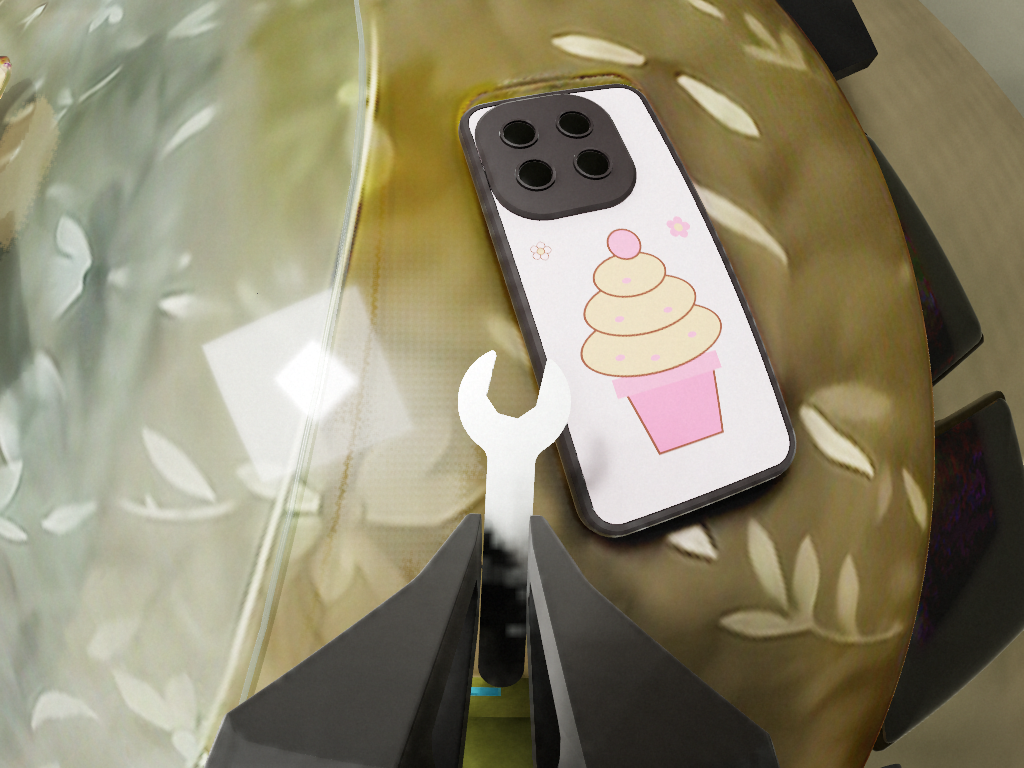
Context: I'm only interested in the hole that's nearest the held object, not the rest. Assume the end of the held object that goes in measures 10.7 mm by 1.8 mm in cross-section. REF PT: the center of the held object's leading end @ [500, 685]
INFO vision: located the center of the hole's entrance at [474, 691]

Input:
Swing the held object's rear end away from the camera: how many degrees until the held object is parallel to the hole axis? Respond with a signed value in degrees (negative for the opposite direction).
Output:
-23
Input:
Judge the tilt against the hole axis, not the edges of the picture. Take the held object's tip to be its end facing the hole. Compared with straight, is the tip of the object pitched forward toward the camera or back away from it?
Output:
The tip is pitched forward toward the camera.
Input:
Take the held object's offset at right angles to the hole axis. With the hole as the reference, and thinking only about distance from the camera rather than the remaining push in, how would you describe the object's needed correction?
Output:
Further from the camera
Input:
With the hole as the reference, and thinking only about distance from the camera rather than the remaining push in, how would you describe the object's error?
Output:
Closer to the camera than the target
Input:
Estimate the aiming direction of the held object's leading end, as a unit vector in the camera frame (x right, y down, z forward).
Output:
[-0.04, 0.99, -0.16]
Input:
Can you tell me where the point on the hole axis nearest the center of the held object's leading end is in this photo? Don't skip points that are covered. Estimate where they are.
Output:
[474, 676]
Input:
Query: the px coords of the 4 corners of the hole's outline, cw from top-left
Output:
[451, 686], [498, 688], [498, 695], [450, 694]
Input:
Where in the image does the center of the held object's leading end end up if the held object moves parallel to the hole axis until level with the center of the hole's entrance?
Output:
[500, 700]
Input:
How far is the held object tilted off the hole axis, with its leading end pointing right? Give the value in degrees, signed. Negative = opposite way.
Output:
-2
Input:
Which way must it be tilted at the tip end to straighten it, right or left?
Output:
right
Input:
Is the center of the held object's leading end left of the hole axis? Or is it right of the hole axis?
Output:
Right
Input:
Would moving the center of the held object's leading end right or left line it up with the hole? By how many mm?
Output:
Left, 6.2 mm
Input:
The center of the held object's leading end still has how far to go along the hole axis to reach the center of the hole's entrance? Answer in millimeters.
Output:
5.6 mm
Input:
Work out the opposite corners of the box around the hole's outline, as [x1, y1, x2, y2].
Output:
[450, 686, 498, 695]
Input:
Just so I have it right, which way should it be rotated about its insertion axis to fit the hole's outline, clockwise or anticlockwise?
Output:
Anticlockwise
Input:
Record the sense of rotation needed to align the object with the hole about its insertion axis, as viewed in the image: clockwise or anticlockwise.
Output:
anticlockwise
